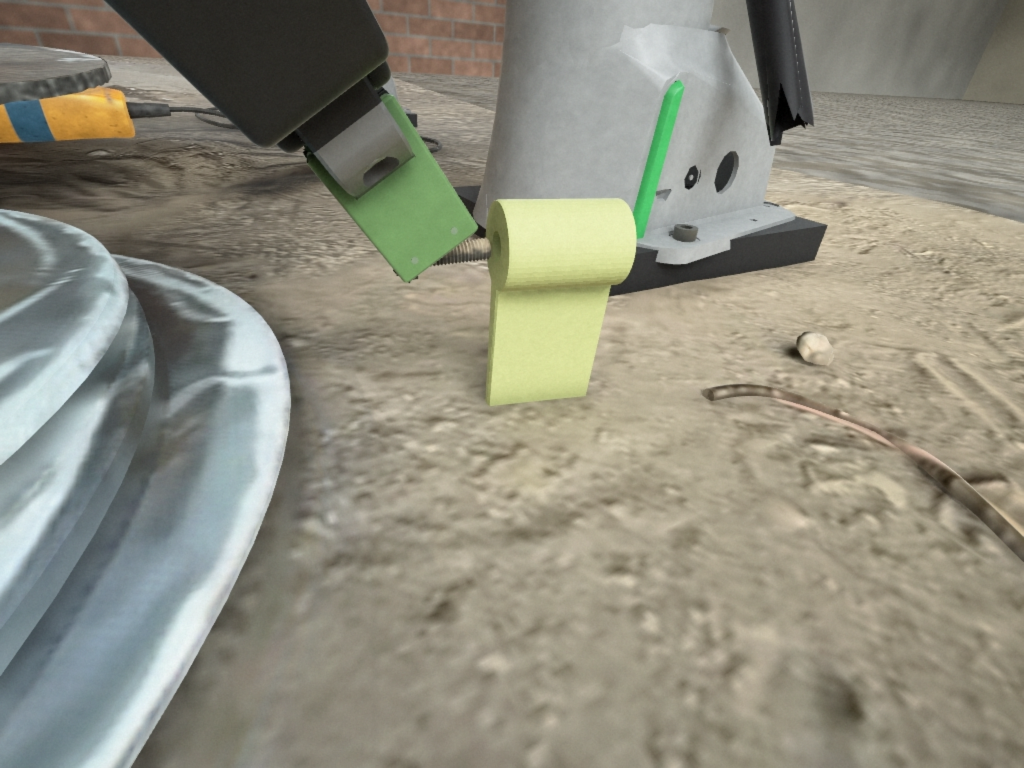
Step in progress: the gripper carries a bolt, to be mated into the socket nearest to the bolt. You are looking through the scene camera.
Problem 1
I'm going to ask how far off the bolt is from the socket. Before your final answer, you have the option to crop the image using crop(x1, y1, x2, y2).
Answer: crop(420, 190, 520, 290)
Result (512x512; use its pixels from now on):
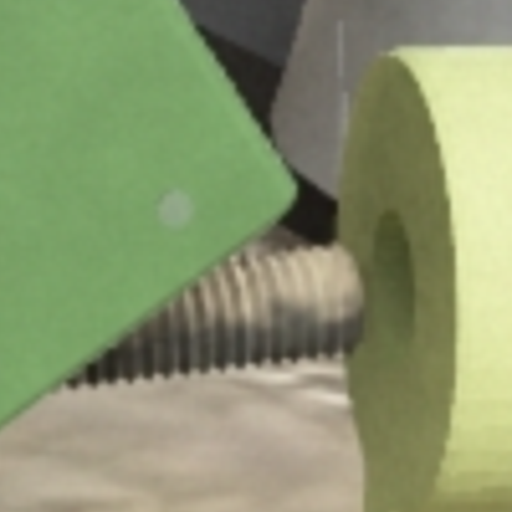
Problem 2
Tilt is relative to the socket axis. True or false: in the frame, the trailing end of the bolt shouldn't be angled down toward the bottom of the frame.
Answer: True
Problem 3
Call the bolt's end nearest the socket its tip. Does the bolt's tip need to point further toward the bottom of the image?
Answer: Yes
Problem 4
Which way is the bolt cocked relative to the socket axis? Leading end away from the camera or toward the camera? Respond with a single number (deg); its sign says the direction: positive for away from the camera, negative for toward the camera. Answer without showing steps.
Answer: -1
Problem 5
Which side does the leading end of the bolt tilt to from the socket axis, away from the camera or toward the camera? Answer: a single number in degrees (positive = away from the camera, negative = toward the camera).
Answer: -1
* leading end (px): (352, 298)
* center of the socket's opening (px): (392, 290)
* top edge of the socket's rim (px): (389, 207)
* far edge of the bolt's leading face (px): (339, 299)
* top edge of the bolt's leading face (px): (345, 240)
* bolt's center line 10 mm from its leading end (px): (169, 320)
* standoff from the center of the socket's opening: 2 mm
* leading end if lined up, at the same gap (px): (352, 292)
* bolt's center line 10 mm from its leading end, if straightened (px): (168, 305)
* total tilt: 5 degrees
